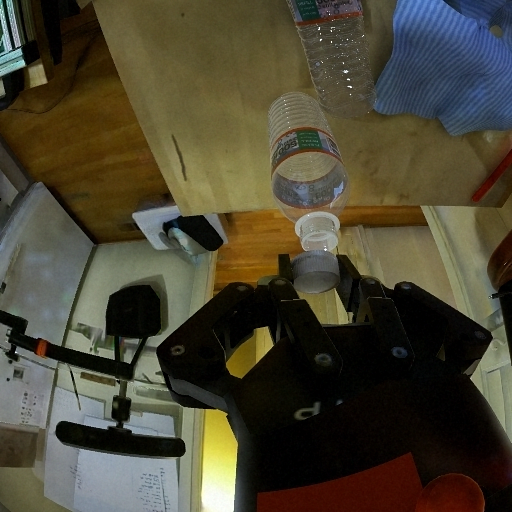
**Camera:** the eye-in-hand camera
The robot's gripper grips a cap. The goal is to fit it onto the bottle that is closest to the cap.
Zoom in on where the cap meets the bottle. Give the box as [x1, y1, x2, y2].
[240, 230, 340, 330]
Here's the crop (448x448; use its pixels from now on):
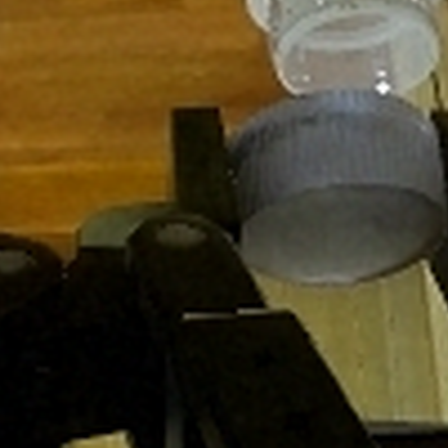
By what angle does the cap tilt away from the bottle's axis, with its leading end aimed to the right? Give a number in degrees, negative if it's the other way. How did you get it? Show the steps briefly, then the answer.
Leading end at [331, 149]
10 mm back along its center line: [338, 210]
If it were straight, that would be at [337, 211]
The difference has a component of 0.7 px to the right
At about 7.27 px/mm, that's 0.7 / 7.27 = 0.1 mm
Its tail end leans asin(0.1 / 10) = 1° that way, so its leading end points to the left
Answer: -1
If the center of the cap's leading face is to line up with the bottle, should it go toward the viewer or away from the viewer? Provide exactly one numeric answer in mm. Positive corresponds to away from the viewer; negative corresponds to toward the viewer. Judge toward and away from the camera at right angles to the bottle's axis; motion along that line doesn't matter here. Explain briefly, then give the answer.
Leading end at [331, 149], bottle at [358, 60]
Gap along the axis ≈ 16.1 mm
Pushed straight on, it lands at [320, 56]
Its miss has a component of 8.9 px toward the viewer
Scale that way ≈ 3.9 px/mm
Offset = 8.9 / 3.9 = 2.3 mm
Answer: 2.3
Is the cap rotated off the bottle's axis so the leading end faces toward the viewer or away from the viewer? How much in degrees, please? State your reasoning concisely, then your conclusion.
Leading end at [331, 149]
10 mm back along its center line: [338, 210]
If it were straight, that would be at [337, 211]
The difference has a component of 0.5 px toward the viewer
At about 3.47 px/mm, that's 0.5 / 3.47 = 0.1 mm
Its tail end leans asin(0.1 / 10) = 1° that way, so its leading end points away from the viewer
Answer: away, 1 degree
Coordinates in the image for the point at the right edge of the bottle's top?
[440, 50]
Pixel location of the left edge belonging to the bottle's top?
[275, 71]
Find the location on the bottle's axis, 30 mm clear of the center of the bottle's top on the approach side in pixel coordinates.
[381, 239]
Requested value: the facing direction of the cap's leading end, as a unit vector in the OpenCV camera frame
[0.02, -0.82, 0.56]
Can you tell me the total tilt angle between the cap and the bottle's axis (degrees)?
1 degree
